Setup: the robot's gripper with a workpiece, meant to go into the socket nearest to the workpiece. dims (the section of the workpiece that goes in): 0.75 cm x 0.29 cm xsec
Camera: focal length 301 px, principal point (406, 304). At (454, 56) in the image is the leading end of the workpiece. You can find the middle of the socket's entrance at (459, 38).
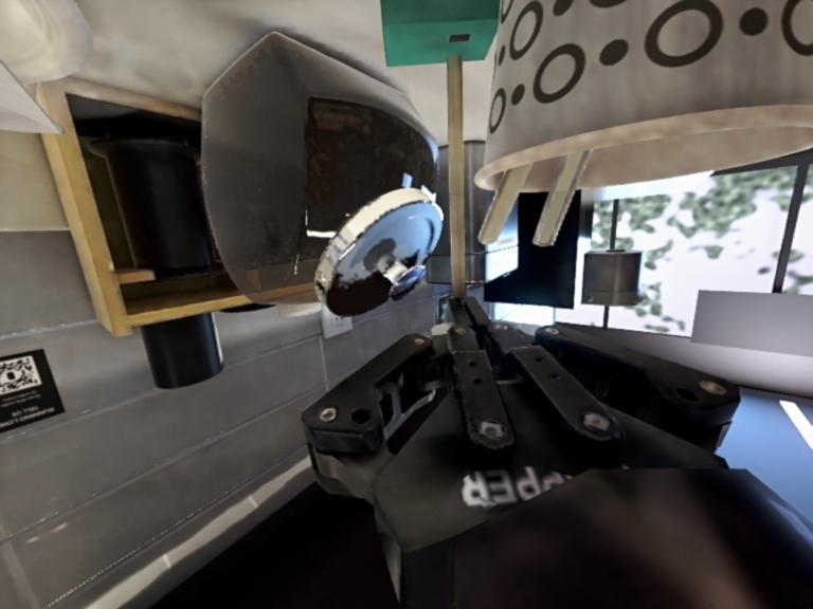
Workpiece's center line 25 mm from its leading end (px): (455, 114)
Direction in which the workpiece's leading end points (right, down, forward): [-0.06, -0.97, -0.22]

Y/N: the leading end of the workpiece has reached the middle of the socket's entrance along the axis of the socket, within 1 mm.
No
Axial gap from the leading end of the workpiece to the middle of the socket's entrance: 6 mm
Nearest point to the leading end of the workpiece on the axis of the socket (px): (460, 51)
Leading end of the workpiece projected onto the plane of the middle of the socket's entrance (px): (454, 43)

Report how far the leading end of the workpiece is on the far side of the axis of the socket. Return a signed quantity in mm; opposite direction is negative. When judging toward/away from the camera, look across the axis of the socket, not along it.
3

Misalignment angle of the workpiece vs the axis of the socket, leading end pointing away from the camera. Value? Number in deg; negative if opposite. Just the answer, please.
0

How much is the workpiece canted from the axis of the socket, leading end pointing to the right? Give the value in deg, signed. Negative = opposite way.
0

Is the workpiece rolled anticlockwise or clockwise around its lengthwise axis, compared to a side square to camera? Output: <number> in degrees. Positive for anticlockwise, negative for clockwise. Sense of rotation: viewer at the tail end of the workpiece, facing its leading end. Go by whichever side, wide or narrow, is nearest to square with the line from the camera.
-12
